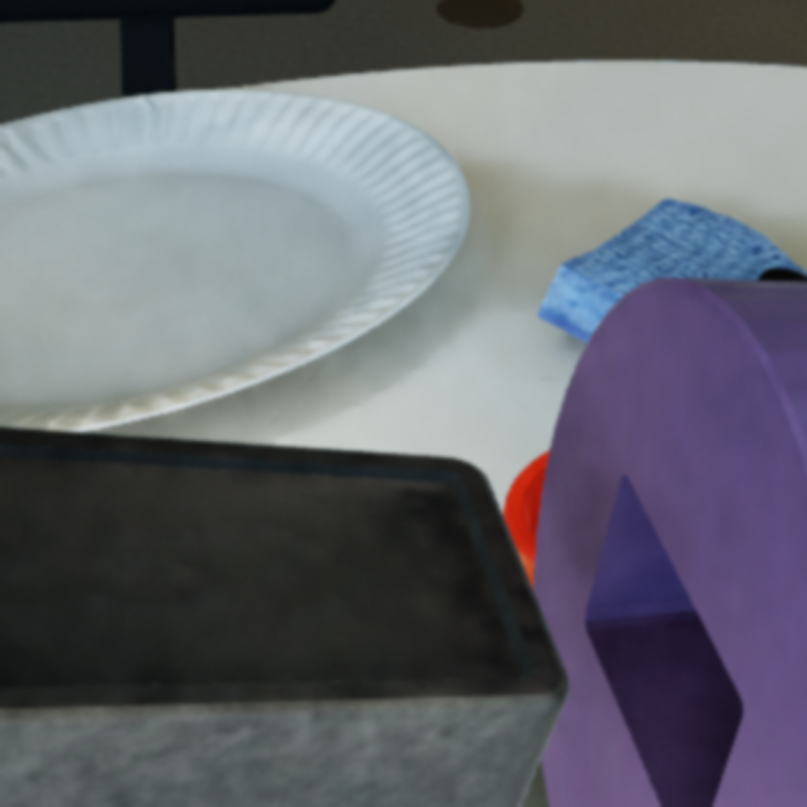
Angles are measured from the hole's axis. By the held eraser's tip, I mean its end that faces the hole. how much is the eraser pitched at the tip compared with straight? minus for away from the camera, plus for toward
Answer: -5°
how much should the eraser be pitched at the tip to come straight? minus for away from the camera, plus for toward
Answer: +5°
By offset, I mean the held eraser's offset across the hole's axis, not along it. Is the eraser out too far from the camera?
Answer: No
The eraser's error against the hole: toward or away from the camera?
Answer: Toward
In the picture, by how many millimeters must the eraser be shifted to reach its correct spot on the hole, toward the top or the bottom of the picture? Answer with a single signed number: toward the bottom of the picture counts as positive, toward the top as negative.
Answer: +3.5 mm
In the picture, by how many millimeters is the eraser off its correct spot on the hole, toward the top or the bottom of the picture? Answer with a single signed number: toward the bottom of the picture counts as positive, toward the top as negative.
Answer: -3.5 mm
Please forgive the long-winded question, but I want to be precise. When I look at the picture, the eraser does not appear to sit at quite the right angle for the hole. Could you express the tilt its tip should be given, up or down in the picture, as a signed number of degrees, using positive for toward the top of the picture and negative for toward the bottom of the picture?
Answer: +5°
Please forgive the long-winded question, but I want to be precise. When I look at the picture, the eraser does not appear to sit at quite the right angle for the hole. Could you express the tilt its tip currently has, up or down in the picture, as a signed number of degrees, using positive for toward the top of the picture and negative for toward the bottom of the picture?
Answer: -5°
